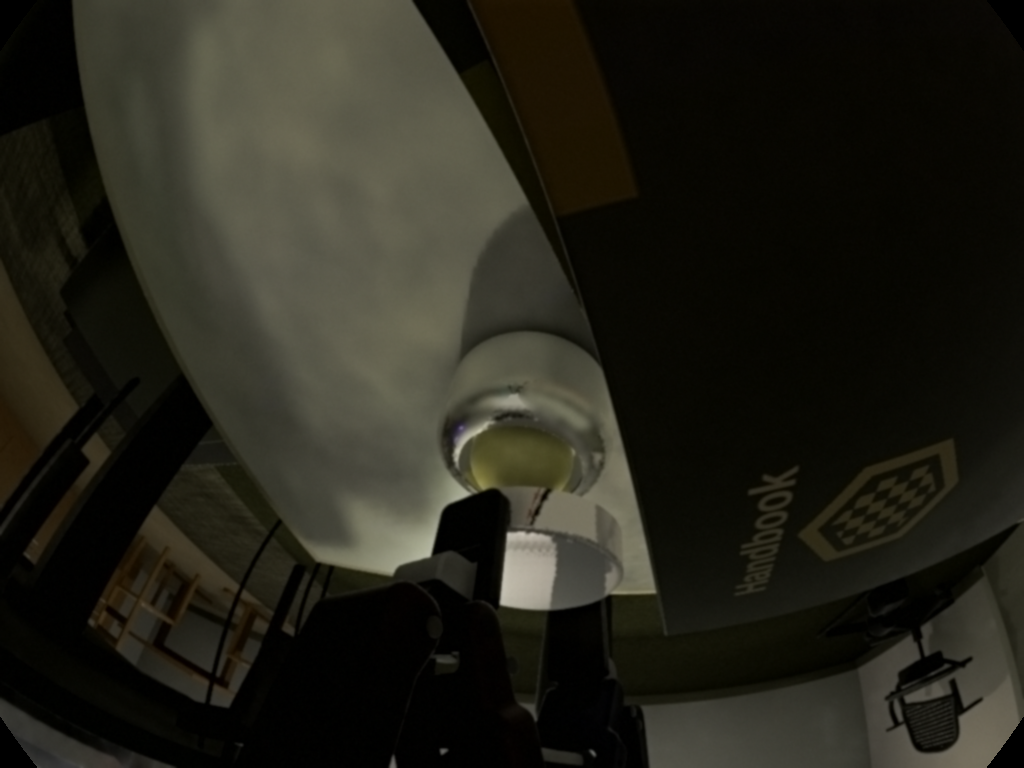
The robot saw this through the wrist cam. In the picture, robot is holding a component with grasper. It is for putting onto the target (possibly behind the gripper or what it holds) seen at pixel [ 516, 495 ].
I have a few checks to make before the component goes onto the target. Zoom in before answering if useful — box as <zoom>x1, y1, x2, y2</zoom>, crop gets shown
<zoom>390, 380, 660, 650</zoom>
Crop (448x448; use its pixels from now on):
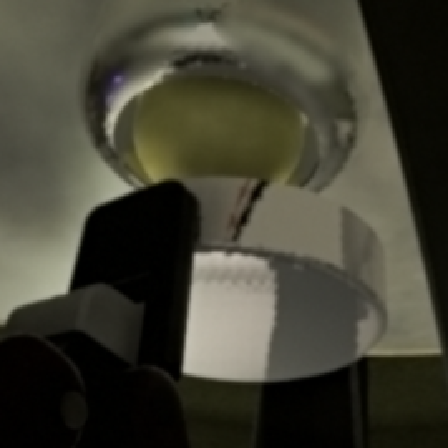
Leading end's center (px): (235, 265)
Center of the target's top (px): (209, 191)
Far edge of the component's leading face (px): (224, 326)
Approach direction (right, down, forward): [0.13, -0.62, 0.78]
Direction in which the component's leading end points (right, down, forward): [0.12, -0.62, 0.78]
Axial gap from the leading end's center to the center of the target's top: 19.1 mm
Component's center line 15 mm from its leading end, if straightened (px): (228, 328)
